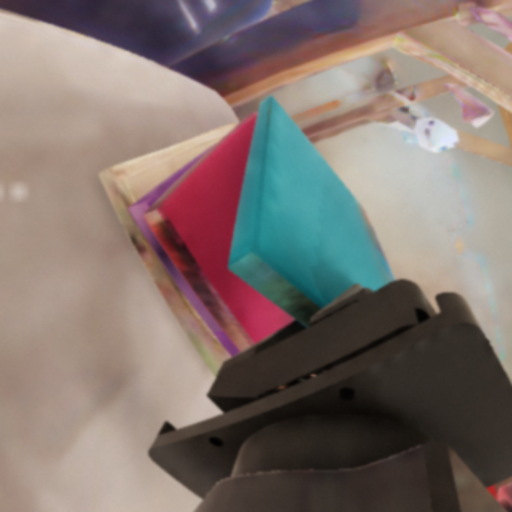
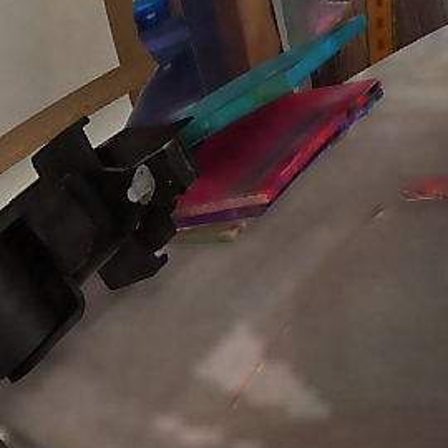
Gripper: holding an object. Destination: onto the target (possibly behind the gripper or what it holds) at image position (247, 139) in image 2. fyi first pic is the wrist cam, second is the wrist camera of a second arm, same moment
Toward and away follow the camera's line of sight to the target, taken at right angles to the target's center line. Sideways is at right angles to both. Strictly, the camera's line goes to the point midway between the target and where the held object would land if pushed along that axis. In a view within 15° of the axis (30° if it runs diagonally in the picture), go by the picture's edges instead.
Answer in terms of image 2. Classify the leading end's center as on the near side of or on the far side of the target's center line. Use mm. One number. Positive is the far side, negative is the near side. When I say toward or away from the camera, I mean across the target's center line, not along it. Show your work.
Image 2: leading end at [242, 101], target at [247, 139]
Image 1: leading end at [326, 231], target at [277, 233]
Let g be the gap along the axis, d the offset away from image 2's camera, and s the offset to the right in image 2
s ≈ 3.9 mm
In image 2 it looks 29.1 mm out along the axis: 0.95 g + 0.3 d = 29.1
In image 1 it looks 9.1 mm across the axis (down is positive): -0.87 d + 0.5 s = 9.1
Solving: g = 33.2 mm, d = -8.2 mm
=> -8.2
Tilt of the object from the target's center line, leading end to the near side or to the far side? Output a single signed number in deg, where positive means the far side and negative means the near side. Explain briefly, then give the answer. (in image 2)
If it were straight, the object would be seen about 76° from end-on
It's seen about 85° from end-on
Its back end leans 85 - 76 = 9° to the far side, so its leading end points to the near side
=> -9
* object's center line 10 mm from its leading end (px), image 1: [339, 223]
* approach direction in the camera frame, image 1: [-0.94, 0.31, 0.13]
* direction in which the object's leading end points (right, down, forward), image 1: [-0.82, 0.53, 0.20]
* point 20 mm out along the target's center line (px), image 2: [241, 115]
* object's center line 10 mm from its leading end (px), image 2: [236, 89]
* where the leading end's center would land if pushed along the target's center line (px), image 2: [252, 140]
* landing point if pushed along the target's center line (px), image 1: [281, 246]
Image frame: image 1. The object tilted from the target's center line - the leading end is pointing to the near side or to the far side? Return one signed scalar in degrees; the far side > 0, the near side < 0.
+5
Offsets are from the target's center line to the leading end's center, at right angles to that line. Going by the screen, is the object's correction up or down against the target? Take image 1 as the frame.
The correction is up on the screen.
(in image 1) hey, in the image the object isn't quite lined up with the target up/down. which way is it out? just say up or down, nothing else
down
